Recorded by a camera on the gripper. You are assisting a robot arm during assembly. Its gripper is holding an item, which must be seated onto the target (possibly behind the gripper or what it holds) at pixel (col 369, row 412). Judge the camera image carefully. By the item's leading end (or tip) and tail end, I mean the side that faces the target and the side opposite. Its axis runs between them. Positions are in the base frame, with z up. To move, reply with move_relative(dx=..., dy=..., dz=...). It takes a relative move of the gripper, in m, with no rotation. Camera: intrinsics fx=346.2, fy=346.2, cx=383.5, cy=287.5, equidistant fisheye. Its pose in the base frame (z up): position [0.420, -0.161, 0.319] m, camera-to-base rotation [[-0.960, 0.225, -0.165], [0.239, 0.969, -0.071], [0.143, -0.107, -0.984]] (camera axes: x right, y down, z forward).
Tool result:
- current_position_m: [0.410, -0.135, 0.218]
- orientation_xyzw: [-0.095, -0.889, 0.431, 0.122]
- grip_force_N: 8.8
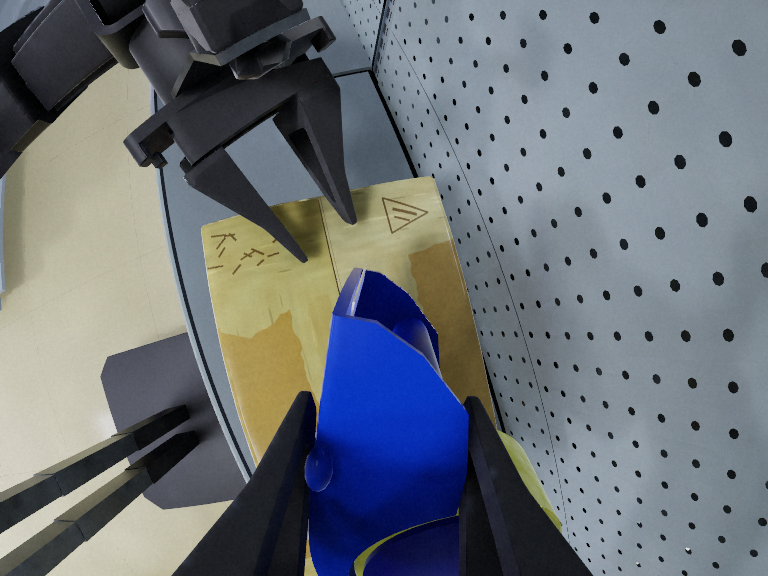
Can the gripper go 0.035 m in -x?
move_relative(dx=-0.035, dy=0.000, dz=0.000)

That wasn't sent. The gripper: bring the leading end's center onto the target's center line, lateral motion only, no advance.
move_relative(dx=0.000, dy=-0.002, dz=0.000)
